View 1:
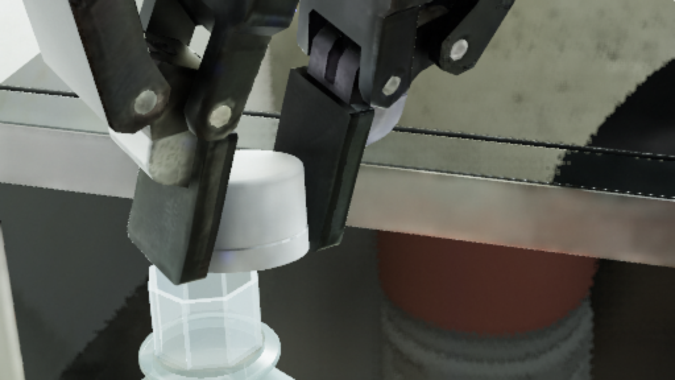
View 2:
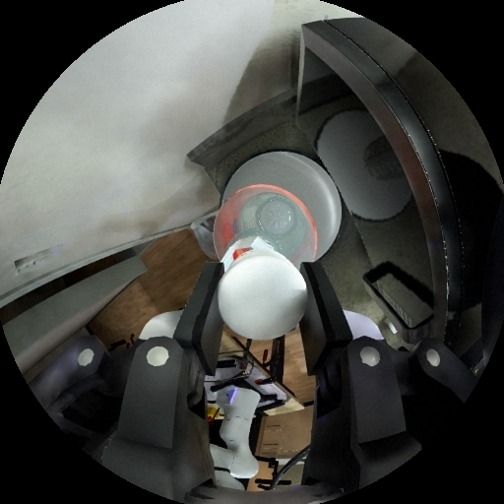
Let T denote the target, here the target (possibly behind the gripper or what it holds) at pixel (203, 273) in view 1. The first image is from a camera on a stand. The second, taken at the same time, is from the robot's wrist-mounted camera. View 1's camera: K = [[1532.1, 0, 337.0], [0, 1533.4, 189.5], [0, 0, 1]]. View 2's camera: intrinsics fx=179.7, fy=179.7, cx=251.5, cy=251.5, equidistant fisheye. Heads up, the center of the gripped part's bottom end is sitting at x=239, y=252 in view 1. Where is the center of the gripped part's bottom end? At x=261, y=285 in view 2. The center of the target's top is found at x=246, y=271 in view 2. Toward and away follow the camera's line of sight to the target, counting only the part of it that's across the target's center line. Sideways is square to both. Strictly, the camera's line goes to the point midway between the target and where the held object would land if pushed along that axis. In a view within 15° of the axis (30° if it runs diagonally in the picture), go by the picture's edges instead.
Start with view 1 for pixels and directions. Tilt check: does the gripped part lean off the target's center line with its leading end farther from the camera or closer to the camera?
Closer
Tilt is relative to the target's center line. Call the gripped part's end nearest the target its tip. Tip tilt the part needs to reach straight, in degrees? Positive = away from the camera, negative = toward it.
+13°
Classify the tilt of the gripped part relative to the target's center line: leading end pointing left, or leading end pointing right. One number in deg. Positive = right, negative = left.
0
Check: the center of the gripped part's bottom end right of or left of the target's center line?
Right
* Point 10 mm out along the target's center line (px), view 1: x=199, y=234
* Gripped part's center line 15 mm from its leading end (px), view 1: x=235, y=187
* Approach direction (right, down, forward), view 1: [0.03, 0.89, 0.46]
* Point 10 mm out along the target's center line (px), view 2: x=241, y=280
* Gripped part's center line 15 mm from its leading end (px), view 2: x=261, y=296
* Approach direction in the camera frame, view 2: [0.17, -0.26, 0.95]
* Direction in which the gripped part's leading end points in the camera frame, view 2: [0.04, -0.09, 0.99]
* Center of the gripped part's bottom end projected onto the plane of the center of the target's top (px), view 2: x=262, y=280
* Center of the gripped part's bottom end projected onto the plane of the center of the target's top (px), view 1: x=240, y=269
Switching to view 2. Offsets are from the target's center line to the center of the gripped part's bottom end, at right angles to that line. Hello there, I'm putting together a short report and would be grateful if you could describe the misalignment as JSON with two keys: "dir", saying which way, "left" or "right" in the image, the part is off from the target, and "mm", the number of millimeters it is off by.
{"dir": "right", "mm": 8}
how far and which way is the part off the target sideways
8 mm right
